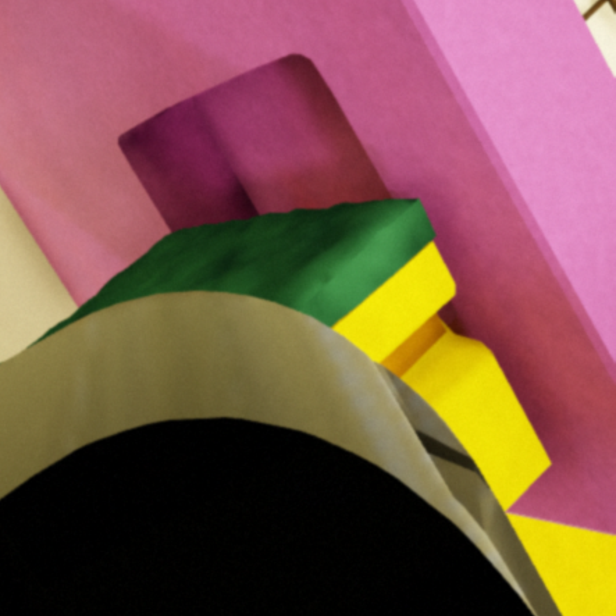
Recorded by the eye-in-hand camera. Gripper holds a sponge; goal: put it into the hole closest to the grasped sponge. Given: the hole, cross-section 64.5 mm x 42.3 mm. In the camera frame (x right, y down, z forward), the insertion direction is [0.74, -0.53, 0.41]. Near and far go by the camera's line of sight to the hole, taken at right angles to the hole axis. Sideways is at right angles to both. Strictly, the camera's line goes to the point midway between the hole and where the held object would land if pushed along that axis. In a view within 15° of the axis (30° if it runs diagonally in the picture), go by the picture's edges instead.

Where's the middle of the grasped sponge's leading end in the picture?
[344, 319]
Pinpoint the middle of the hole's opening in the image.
[260, 213]
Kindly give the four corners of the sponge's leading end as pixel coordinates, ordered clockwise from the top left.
[181, 220], [420, 188], [565, 455], [292, 407]
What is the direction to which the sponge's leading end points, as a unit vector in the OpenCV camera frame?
[0.74, -0.53, 0.41]
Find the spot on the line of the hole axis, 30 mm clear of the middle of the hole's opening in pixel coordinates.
[113, 324]
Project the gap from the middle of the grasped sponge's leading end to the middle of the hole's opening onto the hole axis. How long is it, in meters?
0.0024 m
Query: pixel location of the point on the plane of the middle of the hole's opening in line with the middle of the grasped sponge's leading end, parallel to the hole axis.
[354, 310]
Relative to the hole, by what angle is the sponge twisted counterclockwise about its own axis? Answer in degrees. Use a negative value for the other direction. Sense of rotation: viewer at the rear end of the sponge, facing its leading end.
-2
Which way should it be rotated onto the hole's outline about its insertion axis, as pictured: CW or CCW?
CCW
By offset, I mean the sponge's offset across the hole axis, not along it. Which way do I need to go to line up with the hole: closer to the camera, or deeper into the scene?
Deeper into the scene.
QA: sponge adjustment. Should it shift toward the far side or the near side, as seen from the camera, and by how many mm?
Far side, 4.0 mm
